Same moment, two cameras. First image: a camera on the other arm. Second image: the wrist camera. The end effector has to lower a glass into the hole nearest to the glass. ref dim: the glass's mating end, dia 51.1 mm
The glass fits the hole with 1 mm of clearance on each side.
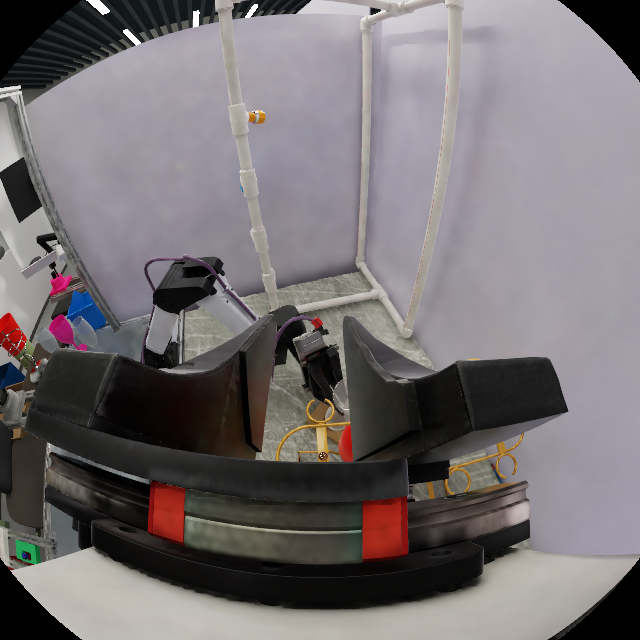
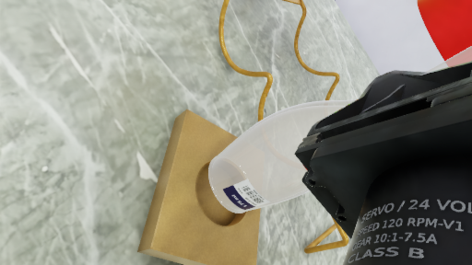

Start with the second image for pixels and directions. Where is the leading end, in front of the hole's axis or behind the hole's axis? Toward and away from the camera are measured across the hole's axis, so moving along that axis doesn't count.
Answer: Behind

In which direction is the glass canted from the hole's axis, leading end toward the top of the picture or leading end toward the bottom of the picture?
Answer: Down

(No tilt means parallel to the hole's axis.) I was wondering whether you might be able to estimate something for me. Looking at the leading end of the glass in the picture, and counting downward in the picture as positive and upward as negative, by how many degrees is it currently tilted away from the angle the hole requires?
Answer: +5°

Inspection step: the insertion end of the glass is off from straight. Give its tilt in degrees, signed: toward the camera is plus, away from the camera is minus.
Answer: 11°
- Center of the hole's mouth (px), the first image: (333,420)
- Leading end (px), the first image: (335,420)
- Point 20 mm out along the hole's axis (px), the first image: (334,417)
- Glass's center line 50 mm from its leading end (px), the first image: (338,416)
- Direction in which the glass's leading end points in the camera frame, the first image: [-0.08, 0.52, 0.85]
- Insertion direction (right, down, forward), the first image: [0.01, 0.68, 0.74]
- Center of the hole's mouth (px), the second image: (223,191)
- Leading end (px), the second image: (230,183)
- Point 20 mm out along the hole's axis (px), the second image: (240,185)
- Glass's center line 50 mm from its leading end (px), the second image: (281,156)
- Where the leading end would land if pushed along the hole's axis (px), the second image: (224,186)
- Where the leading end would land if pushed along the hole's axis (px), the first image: (335,422)
